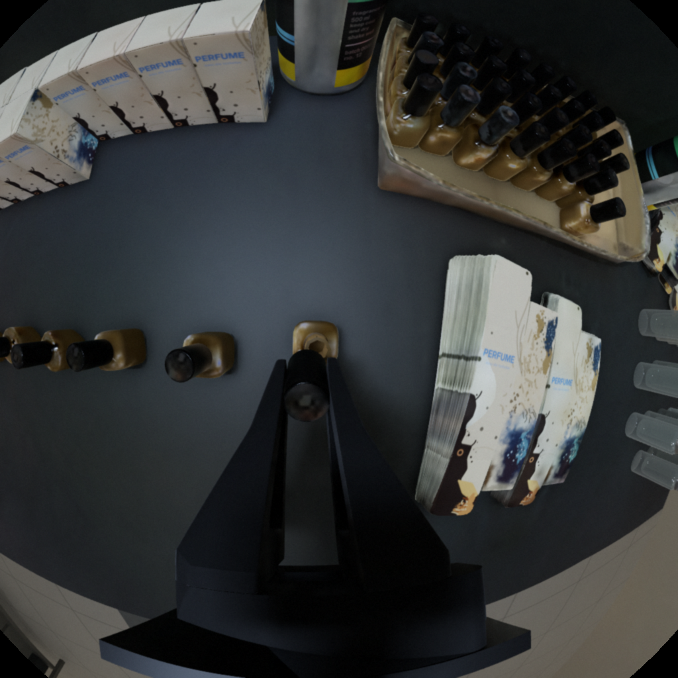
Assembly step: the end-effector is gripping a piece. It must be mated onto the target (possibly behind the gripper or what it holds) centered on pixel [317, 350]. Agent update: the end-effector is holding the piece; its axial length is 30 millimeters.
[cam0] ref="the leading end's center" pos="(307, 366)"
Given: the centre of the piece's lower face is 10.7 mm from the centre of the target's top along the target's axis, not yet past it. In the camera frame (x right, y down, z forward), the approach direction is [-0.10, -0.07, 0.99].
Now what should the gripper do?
Swing the piece's tail end 14 deg up in the image, pivoting on its leading end. Shift the piece 4.6 mm right and 5.5 mm up in the image. Then push it straight on.
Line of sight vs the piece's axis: 23 deg
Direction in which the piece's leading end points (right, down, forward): [-0.09, -0.31, 0.95]
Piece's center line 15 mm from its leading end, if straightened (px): (306, 373)
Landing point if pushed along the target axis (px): (307, 362)
